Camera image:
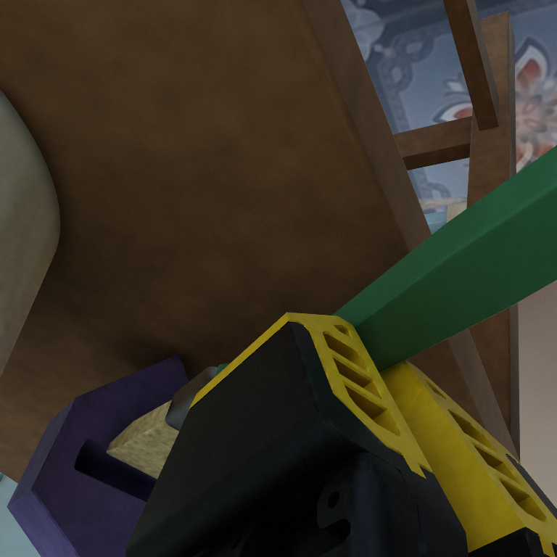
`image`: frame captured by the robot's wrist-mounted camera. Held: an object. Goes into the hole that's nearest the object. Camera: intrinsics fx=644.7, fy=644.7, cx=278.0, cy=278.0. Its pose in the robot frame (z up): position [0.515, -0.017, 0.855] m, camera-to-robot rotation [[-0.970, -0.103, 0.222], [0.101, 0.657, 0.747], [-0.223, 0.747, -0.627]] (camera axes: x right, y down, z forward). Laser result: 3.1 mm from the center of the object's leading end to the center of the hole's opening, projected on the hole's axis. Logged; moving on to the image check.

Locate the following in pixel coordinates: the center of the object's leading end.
(156, 472)
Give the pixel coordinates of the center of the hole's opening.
(132, 476)
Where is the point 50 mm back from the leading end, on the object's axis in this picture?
(220, 431)
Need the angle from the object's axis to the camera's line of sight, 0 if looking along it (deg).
30°
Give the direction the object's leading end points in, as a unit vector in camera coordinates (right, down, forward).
[-0.57, 0.48, 0.67]
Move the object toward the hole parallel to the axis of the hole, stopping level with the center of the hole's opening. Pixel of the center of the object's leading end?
(153, 473)
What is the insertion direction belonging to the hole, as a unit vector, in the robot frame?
[0.65, 0.76, 0.00]
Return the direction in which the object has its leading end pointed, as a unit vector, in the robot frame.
[0.65, 0.76, 0.07]
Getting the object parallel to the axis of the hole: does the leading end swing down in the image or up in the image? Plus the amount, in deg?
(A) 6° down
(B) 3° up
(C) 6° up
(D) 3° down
B
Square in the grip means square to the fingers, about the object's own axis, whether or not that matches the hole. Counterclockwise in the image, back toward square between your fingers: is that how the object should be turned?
Yes
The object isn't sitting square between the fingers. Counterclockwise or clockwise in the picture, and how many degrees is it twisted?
Clockwise, 2°
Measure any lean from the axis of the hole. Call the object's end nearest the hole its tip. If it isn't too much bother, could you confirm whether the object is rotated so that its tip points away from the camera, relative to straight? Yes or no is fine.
No
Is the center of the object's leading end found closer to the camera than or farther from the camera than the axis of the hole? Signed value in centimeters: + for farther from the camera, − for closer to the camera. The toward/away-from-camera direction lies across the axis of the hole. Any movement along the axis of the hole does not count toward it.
0.84
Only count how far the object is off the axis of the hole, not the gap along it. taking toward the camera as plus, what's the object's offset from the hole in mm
-8.4 mm
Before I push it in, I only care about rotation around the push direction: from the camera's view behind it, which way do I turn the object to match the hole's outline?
Counterclockwise
